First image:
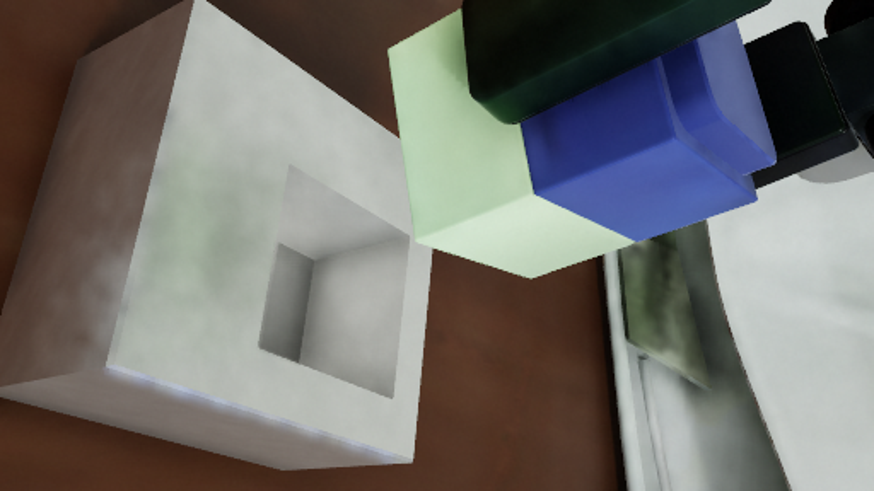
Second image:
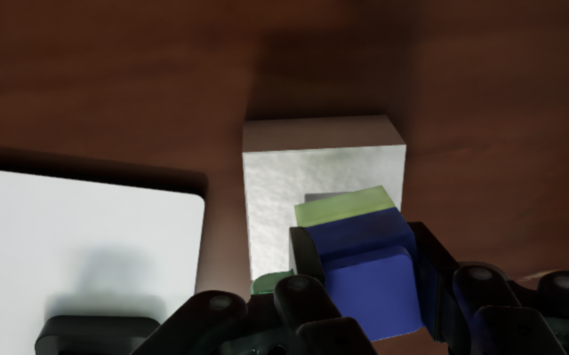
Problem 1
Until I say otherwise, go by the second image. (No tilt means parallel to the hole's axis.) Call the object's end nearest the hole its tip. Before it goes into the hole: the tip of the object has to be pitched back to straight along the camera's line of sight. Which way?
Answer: Toward the lens
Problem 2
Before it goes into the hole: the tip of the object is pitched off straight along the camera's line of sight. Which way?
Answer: Away from the lens
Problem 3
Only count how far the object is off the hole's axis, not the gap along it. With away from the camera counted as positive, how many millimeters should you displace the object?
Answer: 14 mm
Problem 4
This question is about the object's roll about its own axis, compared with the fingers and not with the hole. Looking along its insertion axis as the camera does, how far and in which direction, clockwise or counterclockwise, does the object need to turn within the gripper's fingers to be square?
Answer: It needs to turn 12° clockwise in the fingers.
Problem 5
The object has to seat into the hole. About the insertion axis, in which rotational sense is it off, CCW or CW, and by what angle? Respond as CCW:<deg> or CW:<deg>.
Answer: CCW:11
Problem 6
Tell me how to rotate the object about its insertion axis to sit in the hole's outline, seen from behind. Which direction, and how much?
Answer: Clockwise, 11 degrees
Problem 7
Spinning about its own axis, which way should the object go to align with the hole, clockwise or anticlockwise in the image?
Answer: It should go clockwise.
